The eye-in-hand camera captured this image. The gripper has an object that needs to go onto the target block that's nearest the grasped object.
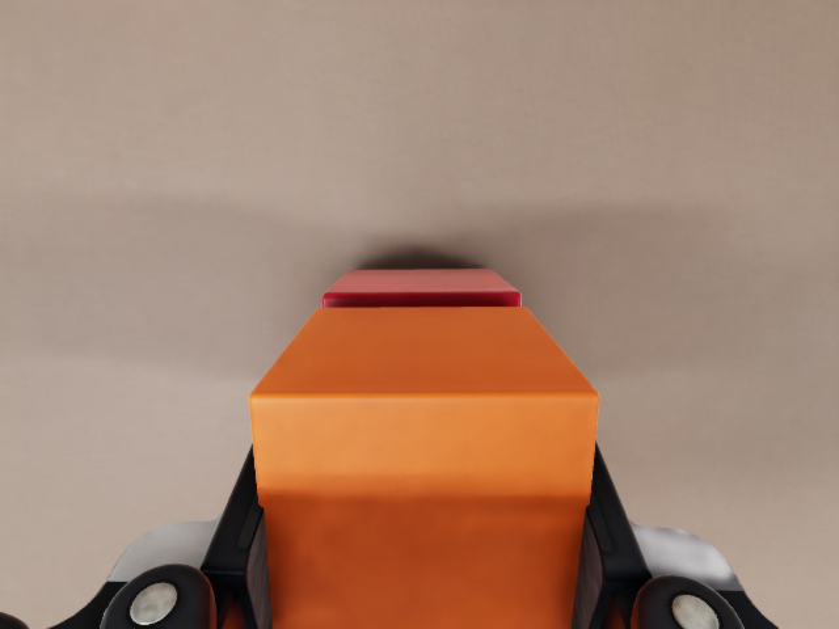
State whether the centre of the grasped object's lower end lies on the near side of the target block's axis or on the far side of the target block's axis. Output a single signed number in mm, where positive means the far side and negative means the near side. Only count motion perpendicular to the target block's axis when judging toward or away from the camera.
3.0

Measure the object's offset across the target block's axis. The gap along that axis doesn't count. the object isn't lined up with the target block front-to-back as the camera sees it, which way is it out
back, away from the camera

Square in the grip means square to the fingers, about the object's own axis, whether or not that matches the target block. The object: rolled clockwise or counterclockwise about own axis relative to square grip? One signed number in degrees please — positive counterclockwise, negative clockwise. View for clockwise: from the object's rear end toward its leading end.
1

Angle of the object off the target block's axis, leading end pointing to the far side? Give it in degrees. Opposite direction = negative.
-3

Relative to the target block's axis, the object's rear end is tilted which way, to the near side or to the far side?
far side

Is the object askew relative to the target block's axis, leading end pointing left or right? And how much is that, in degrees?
1° right
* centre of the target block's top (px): [422, 388]
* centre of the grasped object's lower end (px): [422, 403]
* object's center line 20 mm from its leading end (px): [422, 445]
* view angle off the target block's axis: 20°
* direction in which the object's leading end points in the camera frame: [0.00, -0.26, 0.97]
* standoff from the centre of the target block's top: 2.7 mm
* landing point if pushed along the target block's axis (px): [422, 399]
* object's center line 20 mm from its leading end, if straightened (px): [423, 440]
